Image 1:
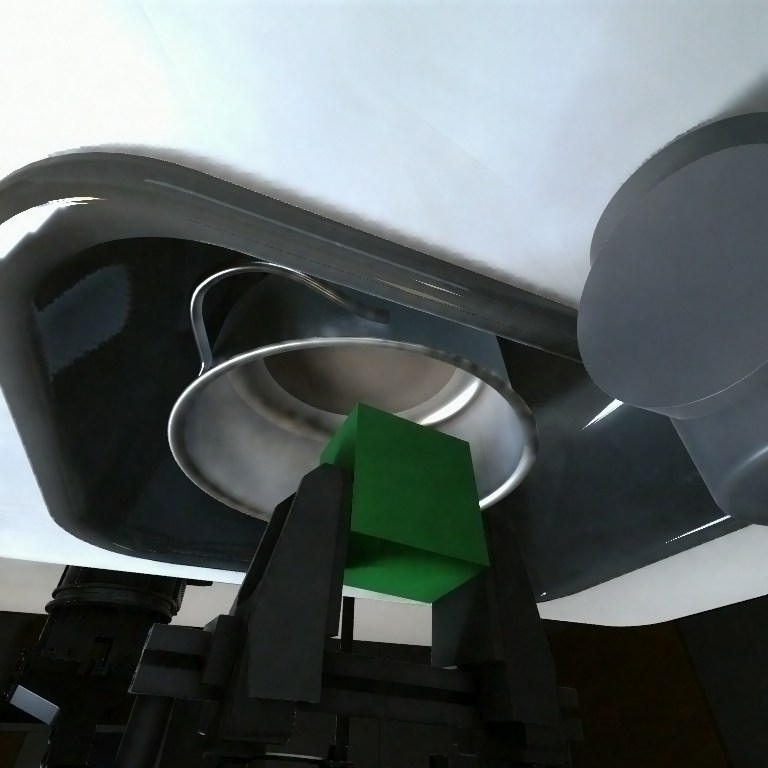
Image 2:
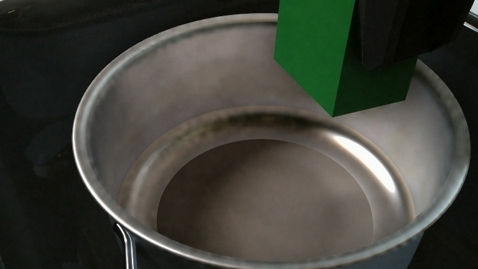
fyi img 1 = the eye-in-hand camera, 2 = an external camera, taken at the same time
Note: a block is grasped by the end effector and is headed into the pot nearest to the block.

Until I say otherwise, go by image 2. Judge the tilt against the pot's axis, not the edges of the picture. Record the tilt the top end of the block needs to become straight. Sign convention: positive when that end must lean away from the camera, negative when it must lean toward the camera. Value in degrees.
-5°
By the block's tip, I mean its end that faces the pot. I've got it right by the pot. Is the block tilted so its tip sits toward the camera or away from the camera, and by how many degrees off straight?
Tip toward the camera, 5°
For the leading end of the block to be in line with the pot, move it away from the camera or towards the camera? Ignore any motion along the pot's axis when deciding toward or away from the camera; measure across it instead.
Towards
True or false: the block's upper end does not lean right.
false
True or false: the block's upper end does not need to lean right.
true
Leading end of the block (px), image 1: x=393, y=448
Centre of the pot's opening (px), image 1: x=355, y=466
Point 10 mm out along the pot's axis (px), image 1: x=354, y=493
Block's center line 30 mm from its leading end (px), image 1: x=395, y=542
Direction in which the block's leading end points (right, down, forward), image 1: [0.00, -0.69, 0.72]
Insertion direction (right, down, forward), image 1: [0.00, -0.76, 0.65]
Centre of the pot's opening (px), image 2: x=268, y=106
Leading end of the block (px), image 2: x=336, y=78
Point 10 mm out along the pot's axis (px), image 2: x=269, y=80
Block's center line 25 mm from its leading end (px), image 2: x=350, y=5
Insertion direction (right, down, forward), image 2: [0.01, 0.75, 0.67]
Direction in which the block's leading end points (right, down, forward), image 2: [-0.05, 0.80, 0.60]
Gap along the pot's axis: 5.0 mm
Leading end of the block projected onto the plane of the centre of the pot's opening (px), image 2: x=334, y=90
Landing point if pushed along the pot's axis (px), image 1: x=393, y=434
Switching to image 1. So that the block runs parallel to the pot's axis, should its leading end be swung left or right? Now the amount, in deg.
0 degrees
